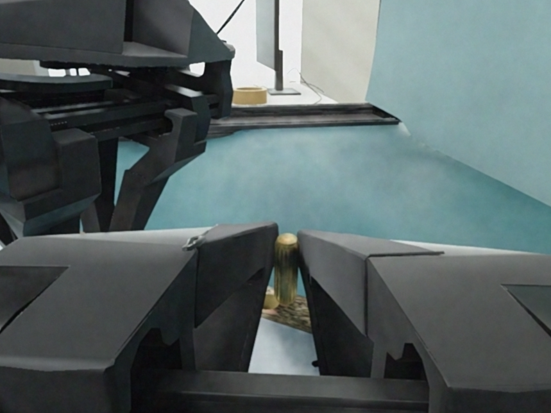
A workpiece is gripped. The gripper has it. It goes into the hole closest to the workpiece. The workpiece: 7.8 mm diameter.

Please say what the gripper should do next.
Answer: Swing the workpiece's tail end 5° further from the camera, pivoting on its bottom. Move the workpiece 6 mm to the left. Then slide it straight in.

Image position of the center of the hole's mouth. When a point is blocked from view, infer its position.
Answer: (267, 301)

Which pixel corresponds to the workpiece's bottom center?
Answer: (285, 298)

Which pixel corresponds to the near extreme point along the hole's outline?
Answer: (267, 309)

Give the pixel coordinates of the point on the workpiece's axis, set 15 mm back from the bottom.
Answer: (286, 263)

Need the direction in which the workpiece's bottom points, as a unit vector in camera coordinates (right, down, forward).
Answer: [-0.02, 0.89, 0.46]

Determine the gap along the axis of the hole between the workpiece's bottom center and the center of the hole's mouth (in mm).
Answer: 1 mm

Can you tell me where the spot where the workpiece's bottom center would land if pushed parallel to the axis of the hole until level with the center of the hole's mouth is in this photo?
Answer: (285, 302)
